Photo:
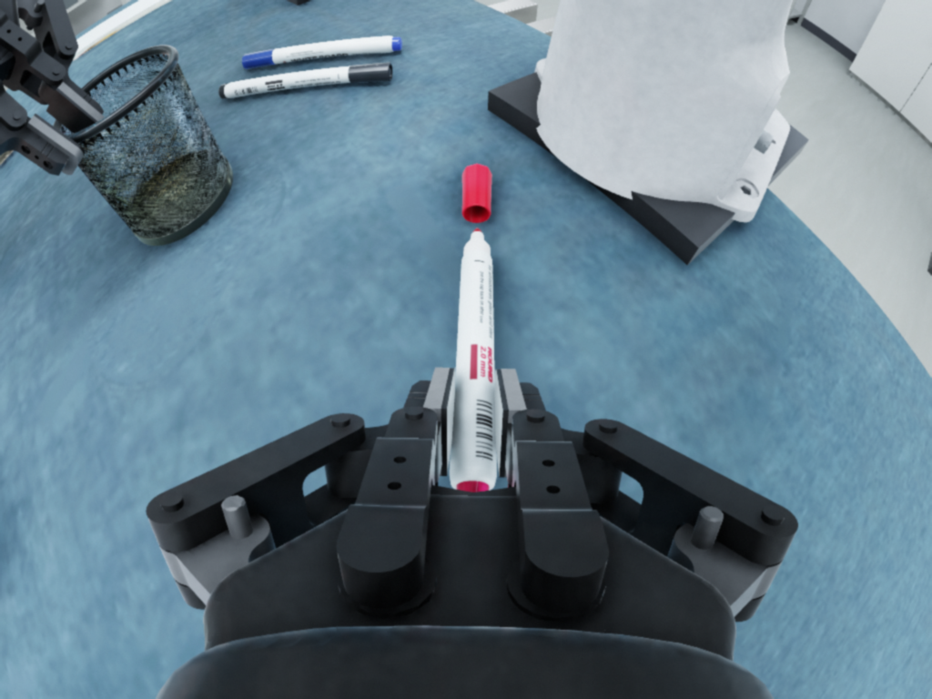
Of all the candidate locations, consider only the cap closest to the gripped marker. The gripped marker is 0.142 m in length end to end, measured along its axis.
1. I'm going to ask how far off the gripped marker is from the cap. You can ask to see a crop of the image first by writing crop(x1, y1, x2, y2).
crop(430, 190, 550, 310)
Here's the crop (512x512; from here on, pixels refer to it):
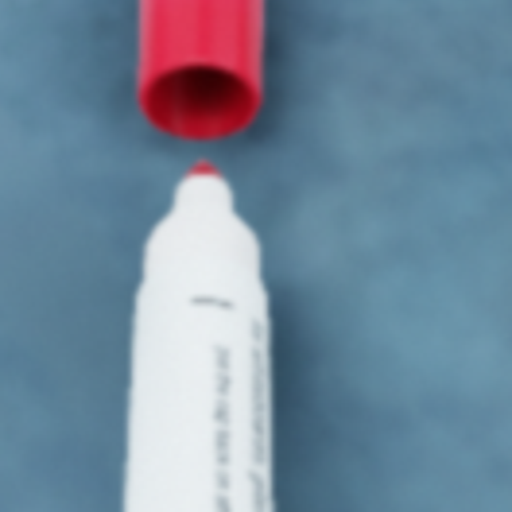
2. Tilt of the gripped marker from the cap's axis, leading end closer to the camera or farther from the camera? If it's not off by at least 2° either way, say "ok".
Farther
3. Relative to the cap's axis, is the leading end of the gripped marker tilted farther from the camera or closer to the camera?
Farther
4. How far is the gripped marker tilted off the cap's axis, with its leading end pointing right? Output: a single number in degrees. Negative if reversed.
0
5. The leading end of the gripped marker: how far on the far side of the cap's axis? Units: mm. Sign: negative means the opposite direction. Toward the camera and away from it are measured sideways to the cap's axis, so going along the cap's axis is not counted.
-3.0
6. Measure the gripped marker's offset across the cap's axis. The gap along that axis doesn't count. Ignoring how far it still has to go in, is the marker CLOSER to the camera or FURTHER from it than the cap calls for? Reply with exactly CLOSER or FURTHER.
CLOSER
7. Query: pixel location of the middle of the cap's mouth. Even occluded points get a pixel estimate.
x=199, y=102
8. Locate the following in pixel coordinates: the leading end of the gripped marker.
x=203, y=166
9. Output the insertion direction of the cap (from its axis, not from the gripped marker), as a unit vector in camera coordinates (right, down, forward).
[0.03, -0.91, 0.41]
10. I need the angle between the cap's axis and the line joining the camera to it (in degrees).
48
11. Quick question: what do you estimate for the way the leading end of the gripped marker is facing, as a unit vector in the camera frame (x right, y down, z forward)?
[0.03, -0.78, 0.63]
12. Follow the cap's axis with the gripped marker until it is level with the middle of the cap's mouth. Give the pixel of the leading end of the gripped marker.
x=205, y=86
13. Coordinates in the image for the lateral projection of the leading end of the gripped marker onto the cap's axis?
x=198, y=181
